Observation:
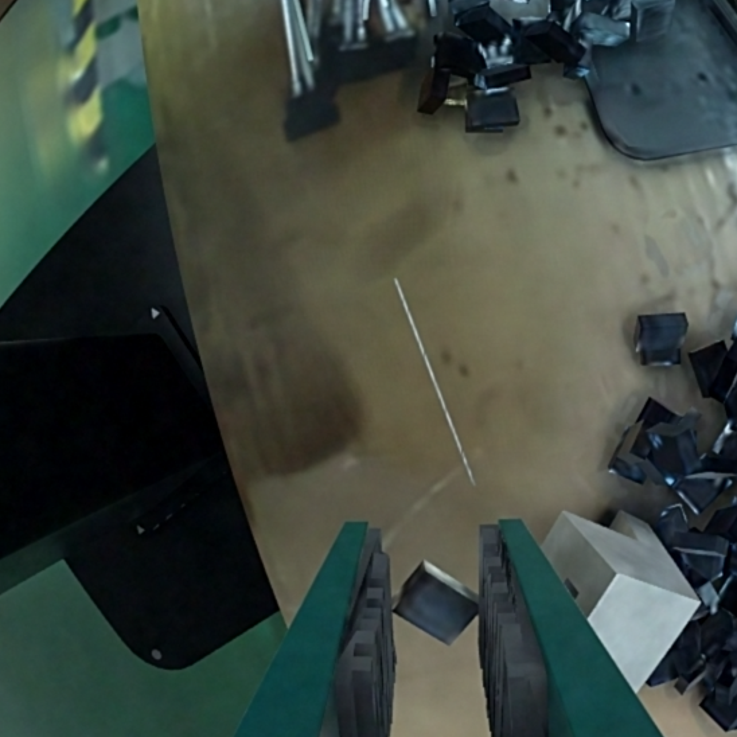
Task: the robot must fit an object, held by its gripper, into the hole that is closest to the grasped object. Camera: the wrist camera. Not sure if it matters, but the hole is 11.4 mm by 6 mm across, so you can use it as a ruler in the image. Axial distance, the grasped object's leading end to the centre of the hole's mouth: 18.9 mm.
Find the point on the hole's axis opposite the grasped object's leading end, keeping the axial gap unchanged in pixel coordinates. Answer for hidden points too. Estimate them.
(478, 582)
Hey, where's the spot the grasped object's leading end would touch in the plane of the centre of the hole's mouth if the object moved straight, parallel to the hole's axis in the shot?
(545, 644)
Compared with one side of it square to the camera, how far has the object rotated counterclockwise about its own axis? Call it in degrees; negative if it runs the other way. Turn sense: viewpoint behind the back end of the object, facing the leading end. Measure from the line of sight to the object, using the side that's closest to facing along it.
-21.4
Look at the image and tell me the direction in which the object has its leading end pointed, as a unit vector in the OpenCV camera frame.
[0.78, 0.59, 0.22]
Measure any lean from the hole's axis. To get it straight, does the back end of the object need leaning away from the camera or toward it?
Toward the camera
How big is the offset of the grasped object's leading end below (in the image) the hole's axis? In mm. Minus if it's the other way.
8
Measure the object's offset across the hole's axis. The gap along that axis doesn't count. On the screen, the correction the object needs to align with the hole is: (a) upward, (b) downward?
(a) upward
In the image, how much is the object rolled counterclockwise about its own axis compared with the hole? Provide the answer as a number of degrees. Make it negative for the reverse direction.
0.9
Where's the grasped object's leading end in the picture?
(464, 620)
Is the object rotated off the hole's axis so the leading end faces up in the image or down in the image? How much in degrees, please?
13.4° down
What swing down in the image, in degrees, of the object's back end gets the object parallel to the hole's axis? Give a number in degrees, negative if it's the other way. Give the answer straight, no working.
13.4
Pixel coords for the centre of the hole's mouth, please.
(558, 608)
